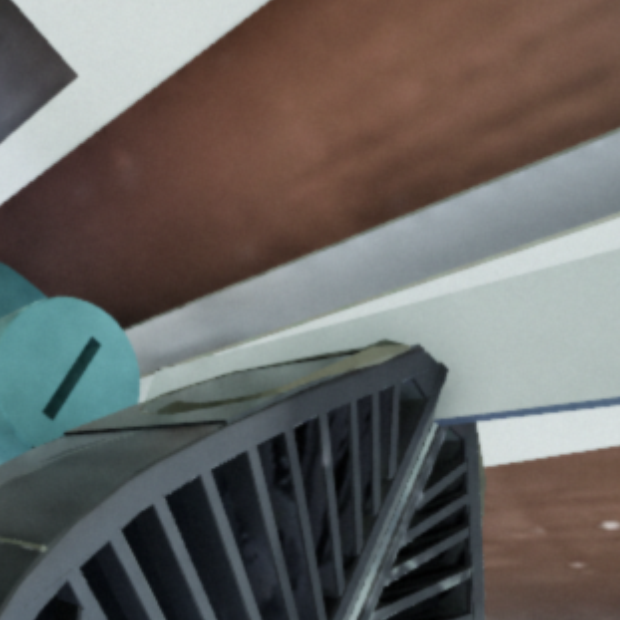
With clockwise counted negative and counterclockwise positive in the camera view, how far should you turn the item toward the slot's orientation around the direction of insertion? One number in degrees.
-8°

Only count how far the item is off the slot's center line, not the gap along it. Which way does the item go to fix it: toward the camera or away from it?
Toward the camera, 1.5 mm.

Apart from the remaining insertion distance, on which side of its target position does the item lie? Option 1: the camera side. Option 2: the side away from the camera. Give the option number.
2

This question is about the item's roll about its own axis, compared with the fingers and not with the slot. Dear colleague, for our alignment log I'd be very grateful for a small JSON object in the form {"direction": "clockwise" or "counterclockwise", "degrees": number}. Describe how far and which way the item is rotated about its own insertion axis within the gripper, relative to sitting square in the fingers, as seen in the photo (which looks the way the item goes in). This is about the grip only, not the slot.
{"direction": "counterclockwise", "degrees": 9}

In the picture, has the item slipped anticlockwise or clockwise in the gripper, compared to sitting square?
anticlockwise

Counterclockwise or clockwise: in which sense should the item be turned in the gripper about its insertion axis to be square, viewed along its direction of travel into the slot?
Clockwise

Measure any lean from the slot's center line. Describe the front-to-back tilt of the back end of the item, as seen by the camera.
Leaning away from the camera

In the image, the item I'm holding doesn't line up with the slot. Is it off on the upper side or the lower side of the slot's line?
lower
